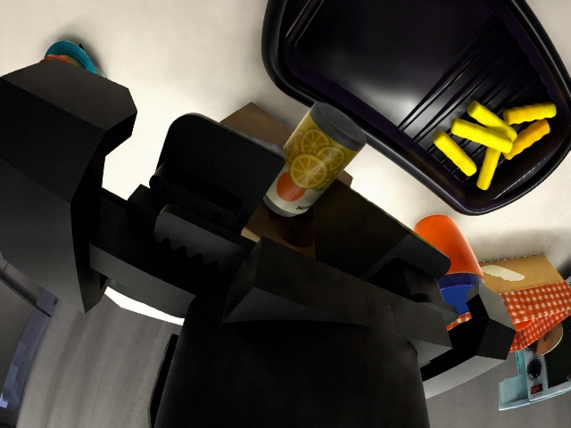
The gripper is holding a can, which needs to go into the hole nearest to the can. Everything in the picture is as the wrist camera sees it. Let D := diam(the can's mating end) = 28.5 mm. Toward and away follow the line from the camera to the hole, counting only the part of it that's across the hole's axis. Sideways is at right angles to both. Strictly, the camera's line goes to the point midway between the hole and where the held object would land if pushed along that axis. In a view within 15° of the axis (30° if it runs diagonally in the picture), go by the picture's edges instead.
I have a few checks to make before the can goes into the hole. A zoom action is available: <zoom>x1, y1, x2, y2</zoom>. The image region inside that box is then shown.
<zoom>230, 110, 450, 330</zoom>
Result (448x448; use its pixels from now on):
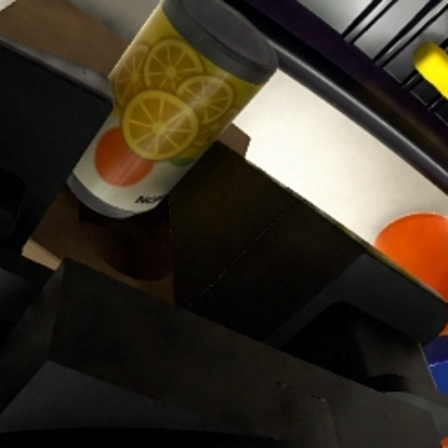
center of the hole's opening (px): x=134, y=224
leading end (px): x=103, y=182
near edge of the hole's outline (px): x=104, y=261
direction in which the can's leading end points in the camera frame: [-0.50, 0.59, 0.63]

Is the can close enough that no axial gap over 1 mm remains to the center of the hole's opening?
no
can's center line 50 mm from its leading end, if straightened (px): x=220, y=43
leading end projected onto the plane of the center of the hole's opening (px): x=90, y=197
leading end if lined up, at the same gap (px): x=148, y=210

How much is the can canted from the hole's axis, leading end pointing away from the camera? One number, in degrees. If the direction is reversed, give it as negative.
-5
